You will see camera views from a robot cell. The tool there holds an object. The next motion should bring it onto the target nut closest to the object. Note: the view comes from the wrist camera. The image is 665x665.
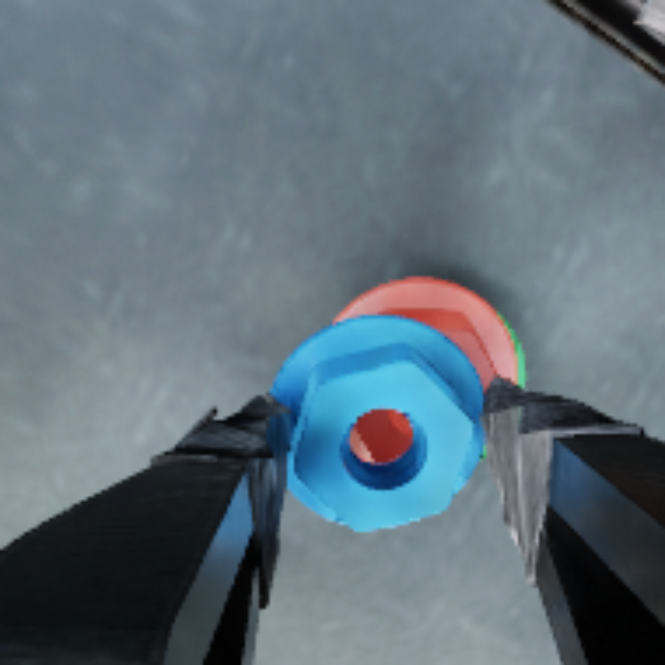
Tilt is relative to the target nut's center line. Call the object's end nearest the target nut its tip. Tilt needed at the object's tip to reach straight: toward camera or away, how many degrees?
Toward, 4°

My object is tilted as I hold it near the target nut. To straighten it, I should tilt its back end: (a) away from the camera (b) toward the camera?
a

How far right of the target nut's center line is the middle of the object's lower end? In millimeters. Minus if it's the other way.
-8

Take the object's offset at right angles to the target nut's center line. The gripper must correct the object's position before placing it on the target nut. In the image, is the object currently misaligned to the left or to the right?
To the left

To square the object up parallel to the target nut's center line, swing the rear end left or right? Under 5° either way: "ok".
ok

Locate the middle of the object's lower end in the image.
(376, 422)

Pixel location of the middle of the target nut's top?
(426, 402)

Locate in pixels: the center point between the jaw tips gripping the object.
(380, 410)

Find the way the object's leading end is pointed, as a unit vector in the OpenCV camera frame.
[-0.06, -0.24, 0.97]

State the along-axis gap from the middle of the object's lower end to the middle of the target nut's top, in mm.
3 mm

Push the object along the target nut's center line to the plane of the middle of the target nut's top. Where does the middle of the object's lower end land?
(374, 414)

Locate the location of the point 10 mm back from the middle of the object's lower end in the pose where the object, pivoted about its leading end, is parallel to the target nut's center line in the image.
(382, 448)
